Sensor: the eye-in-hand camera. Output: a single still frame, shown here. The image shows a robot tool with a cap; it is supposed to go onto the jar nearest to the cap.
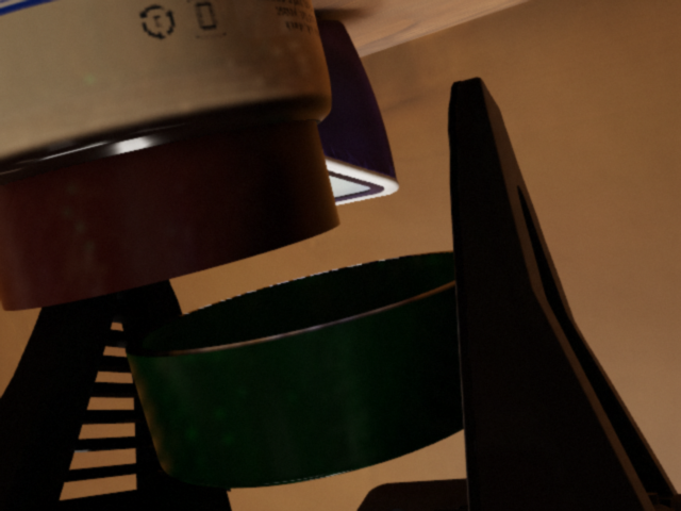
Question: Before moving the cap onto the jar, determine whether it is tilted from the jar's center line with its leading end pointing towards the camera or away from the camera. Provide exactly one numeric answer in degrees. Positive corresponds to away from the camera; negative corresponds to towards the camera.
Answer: +1

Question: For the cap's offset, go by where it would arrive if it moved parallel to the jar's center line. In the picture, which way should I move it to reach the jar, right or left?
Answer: left

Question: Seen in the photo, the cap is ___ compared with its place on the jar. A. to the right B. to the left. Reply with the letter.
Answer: A

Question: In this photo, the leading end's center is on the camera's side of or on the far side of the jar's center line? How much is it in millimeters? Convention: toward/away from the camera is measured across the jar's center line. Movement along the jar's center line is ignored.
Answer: Camera's side, 4.9 mm

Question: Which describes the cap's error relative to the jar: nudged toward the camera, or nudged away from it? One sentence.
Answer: It's nudged toward the camera.

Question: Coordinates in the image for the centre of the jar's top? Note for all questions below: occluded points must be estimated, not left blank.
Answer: [179, 261]

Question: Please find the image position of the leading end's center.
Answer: [311, 294]

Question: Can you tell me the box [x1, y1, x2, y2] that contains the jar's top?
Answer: [2, 222, 339, 311]

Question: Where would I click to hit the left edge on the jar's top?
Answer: [9, 304]

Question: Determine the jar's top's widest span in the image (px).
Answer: 347 px

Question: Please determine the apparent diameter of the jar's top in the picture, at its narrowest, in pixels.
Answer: 24 px

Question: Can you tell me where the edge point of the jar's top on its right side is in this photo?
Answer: [339, 221]

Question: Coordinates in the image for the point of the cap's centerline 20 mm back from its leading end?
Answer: [338, 402]

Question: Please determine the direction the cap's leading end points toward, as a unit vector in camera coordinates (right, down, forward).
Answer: [-0.23, -0.97, -0.09]

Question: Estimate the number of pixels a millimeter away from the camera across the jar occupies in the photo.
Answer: 0.6

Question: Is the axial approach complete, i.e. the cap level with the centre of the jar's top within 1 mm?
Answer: No

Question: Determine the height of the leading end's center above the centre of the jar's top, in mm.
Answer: 11.0 mm

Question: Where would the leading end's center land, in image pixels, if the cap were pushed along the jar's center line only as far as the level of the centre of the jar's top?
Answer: [296, 234]

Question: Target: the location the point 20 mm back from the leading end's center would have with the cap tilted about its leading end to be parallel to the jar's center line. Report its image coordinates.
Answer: [337, 401]

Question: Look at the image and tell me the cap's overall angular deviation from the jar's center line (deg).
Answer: 1°
